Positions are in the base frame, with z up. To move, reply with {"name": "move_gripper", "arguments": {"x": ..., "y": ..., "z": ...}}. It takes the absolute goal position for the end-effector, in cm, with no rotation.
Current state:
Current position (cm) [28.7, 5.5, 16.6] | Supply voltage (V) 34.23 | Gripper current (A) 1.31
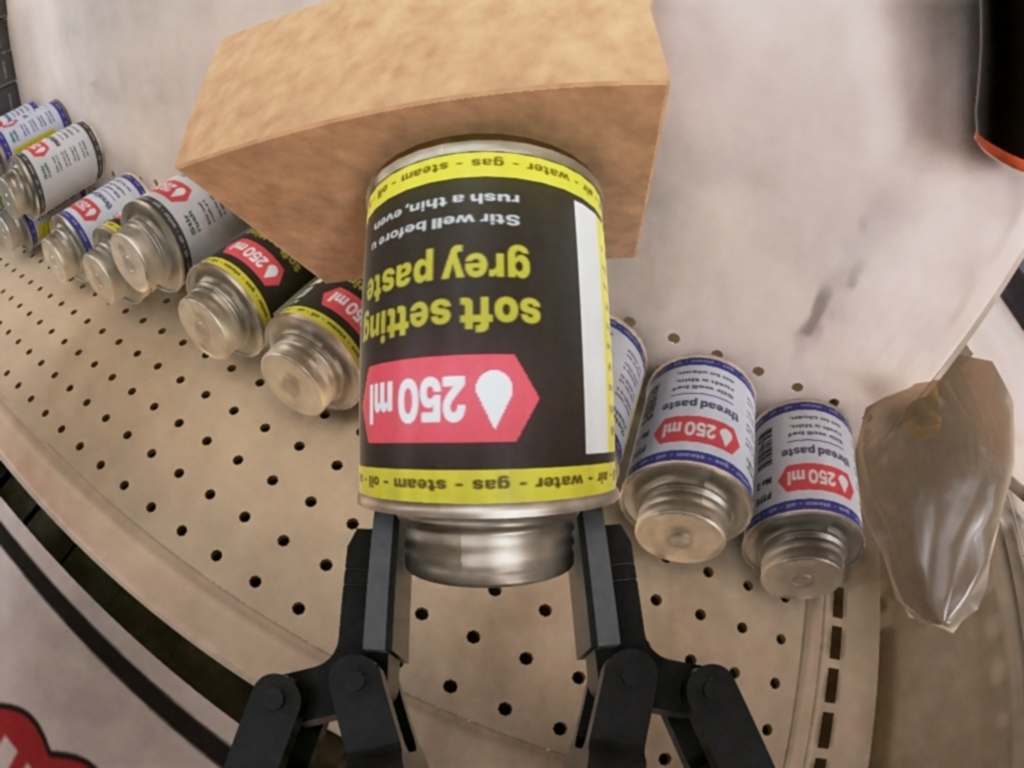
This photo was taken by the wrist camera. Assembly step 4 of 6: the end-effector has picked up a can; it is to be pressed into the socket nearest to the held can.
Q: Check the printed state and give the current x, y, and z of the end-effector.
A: [28.7, 5.5, 16.6]

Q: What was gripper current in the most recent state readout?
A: 1.31 A
